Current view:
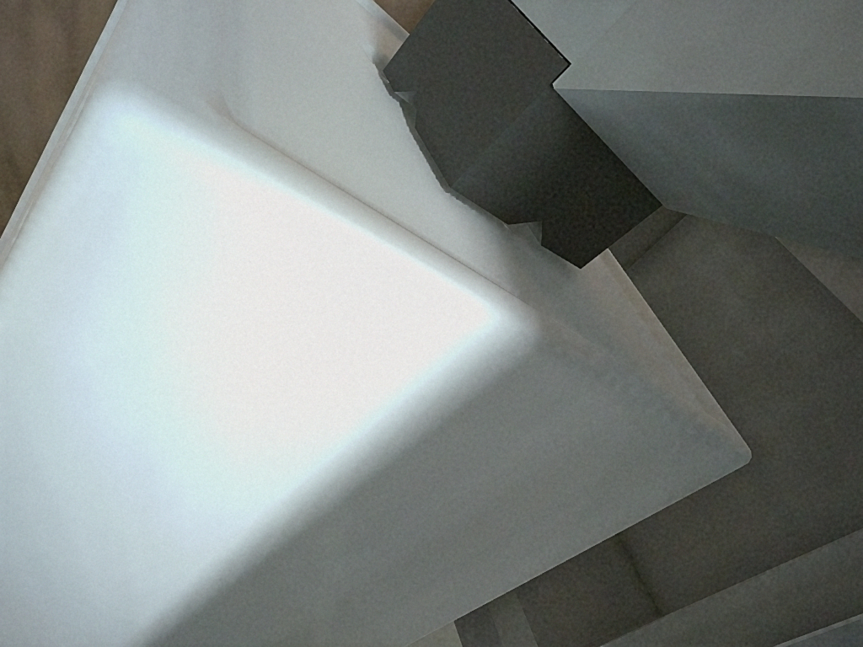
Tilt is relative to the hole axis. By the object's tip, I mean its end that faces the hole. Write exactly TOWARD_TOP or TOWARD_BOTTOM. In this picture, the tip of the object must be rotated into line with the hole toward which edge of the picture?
TOWARD_TOP
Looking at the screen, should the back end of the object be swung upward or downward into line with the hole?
downward
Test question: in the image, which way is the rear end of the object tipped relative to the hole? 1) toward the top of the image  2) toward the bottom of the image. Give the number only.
1
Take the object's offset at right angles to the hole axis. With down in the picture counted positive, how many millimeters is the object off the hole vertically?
2 mm
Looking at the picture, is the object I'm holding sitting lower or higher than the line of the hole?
lower
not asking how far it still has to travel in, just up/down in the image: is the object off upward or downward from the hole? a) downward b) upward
a
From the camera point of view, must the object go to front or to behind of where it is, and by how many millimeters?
To front, 12 mm
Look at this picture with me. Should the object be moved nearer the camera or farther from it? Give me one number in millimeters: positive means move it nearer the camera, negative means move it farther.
+12 mm
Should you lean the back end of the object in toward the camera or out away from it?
away
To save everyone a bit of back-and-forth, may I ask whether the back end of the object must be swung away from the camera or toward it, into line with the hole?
Away
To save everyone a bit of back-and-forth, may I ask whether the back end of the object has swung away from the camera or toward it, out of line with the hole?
Toward
